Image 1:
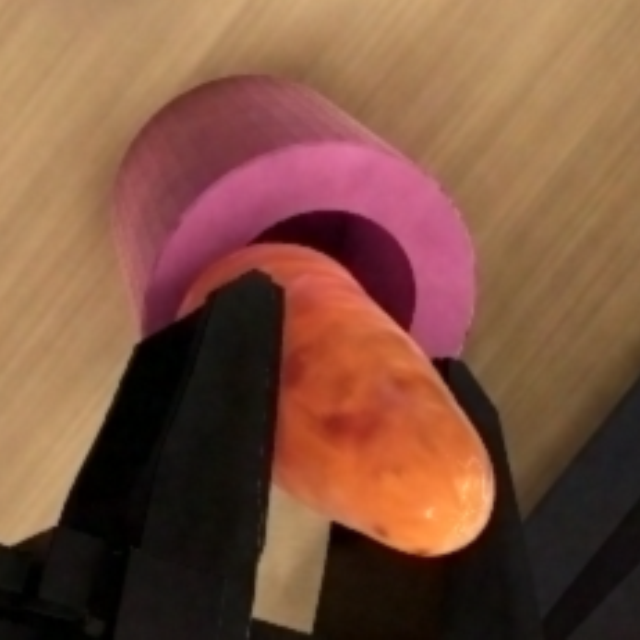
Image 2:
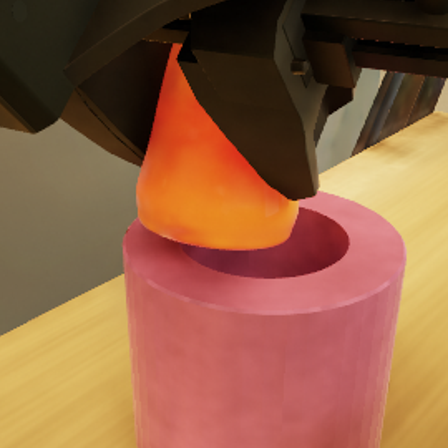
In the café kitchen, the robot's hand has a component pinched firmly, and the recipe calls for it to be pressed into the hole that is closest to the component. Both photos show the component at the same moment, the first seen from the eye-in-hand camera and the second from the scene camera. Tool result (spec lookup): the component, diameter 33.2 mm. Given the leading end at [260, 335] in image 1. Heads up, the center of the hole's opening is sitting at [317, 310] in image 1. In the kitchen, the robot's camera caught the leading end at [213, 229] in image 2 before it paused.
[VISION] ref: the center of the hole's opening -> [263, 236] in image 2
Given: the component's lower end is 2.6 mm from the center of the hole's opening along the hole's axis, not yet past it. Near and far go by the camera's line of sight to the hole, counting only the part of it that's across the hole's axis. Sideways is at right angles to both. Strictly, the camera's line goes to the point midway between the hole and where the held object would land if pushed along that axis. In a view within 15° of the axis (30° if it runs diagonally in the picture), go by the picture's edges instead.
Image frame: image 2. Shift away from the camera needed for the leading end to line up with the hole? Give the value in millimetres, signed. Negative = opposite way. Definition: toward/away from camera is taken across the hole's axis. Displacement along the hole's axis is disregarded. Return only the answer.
2

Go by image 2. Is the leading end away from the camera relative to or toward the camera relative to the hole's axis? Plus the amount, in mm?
toward, 2 mm

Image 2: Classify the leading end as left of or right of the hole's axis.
left

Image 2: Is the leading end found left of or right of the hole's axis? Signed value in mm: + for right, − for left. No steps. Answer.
-10

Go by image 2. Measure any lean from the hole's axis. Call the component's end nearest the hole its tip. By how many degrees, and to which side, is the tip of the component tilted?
6° to the left

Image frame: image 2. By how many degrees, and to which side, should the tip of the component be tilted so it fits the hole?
6° to the right

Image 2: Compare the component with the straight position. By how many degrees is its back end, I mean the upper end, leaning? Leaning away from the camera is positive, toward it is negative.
+9°
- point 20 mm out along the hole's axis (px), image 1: [359, 372]
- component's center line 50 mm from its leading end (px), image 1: [421, 476]
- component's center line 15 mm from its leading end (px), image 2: [222, 158]
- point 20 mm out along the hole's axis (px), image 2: [266, 145]
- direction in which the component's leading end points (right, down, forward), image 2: [-0.12, 0.94, 0.32]
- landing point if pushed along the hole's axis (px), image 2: [213, 240]
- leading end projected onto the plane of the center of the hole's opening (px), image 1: [257, 328]

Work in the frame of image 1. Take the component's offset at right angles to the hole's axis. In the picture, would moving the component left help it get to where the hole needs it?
No
